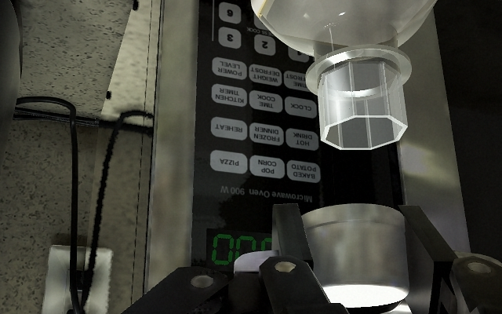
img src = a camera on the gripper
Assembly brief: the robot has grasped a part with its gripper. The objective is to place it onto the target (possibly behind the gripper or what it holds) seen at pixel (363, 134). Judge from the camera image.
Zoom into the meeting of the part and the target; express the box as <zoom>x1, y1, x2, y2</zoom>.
<zoom>160, 14, 460, 314</zoom>
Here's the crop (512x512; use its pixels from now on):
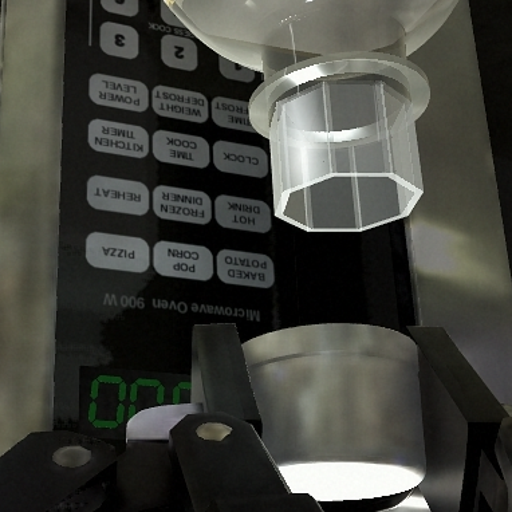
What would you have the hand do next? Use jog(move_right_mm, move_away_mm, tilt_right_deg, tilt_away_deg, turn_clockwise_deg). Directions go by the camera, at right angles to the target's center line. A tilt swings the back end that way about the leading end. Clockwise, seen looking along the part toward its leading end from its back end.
jog(6.4, -1.7, 0, 4, 0)
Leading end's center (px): [322, 356]
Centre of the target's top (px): [347, 204]
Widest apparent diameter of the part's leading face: 189 px
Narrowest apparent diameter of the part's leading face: 62 px
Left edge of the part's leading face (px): [229, 361]
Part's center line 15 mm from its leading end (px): [328, 443]
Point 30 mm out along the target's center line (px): [362, 368]
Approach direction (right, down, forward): [-0.01, -0.93, 0.38]
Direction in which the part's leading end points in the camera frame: [0.00, -0.90, 0.44]
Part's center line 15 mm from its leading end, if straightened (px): [328, 444]
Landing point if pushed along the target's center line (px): [311, 211]
